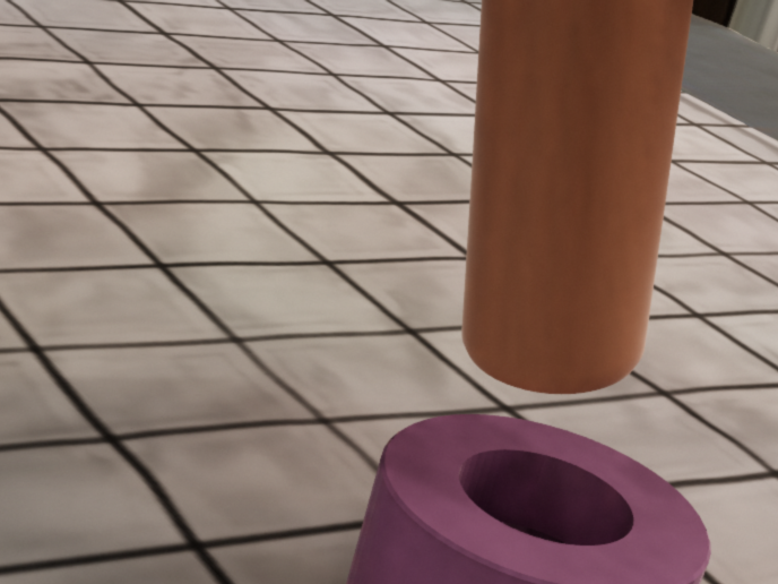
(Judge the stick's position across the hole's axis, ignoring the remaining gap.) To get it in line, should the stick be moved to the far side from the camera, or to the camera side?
To the far side from the camera, 6.2 mm.
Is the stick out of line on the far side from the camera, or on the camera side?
On the camera side, 6.2 mm.
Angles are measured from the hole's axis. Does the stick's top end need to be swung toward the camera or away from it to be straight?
The top end needs to be swung away from the camera.
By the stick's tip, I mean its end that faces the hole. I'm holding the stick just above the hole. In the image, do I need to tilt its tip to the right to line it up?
No
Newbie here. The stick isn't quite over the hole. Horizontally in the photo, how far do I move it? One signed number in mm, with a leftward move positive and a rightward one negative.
-6.0 mm
